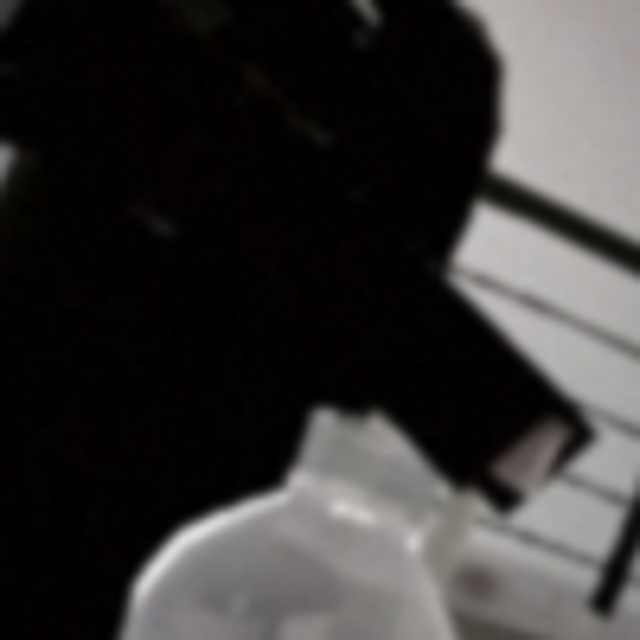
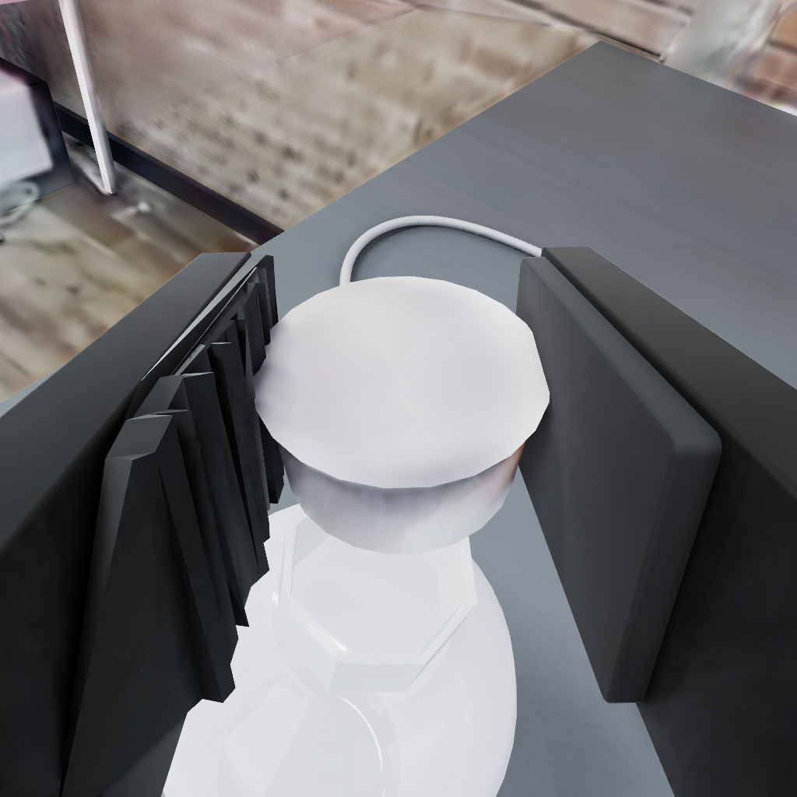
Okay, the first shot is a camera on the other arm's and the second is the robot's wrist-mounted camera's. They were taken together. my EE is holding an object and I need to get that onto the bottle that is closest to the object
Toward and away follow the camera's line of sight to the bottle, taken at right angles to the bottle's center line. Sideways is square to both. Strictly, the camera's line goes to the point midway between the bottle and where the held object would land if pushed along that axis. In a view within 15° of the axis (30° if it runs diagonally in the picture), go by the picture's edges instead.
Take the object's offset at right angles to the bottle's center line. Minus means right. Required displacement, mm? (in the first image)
13 mm

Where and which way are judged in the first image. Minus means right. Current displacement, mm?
-13 mm

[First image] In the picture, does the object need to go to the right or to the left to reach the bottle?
It needs to go to the left.

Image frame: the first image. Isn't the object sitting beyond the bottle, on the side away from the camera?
No

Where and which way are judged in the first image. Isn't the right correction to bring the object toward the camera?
No

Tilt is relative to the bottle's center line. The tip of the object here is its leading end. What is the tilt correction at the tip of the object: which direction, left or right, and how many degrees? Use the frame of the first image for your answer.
Right, 4.7°

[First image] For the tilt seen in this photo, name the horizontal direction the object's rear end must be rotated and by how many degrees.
Left, 4.7°

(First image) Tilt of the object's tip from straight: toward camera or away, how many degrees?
Toward, 8.7°

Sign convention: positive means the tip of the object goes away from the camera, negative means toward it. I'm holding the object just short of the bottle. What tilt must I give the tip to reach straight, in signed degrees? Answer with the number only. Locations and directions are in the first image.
8.7
